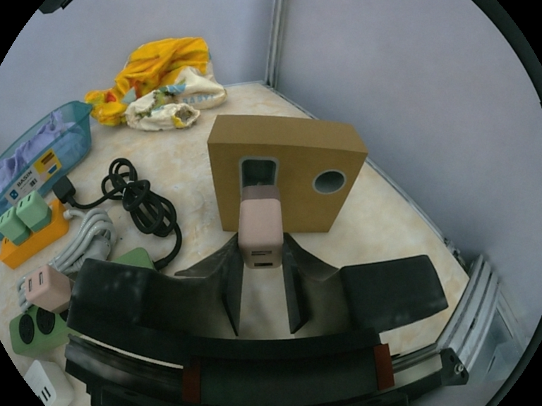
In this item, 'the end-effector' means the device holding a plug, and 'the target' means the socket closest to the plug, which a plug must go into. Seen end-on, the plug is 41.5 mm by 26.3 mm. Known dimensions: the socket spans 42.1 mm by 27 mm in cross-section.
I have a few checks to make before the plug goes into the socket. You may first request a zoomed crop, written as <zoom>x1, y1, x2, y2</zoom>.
<zoom>180, 110, 350, 280</zoom>
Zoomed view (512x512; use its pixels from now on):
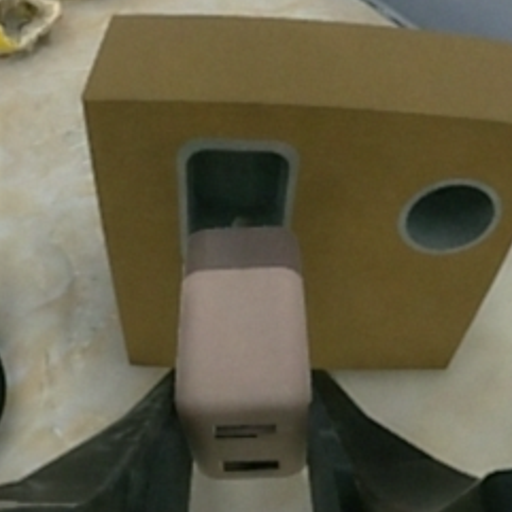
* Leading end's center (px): [245, 233]
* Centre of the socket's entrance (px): [235, 209]
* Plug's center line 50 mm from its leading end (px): [247, 400]
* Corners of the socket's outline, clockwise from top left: [185, 148], [291, 152], [278, 261], [188, 258]
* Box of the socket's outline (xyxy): [185, 148, 291, 261]
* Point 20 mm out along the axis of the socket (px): [235, 264]
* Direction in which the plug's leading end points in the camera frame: [-0.04, -0.78, 0.63]
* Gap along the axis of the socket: 8 mm
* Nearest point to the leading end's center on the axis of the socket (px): [235, 231]
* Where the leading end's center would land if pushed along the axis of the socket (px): [245, 212]

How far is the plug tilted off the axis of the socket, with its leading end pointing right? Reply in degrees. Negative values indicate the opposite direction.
-0.4

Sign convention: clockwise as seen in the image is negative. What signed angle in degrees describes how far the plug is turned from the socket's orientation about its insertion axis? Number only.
5.5

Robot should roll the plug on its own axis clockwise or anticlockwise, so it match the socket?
clockwise

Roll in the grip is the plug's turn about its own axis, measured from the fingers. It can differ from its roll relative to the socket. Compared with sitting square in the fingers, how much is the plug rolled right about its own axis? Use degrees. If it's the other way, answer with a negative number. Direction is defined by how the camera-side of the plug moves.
-0.6

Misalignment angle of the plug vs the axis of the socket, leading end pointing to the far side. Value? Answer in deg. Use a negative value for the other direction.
-0.2

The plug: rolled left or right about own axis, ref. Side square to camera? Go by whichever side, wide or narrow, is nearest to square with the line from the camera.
Left
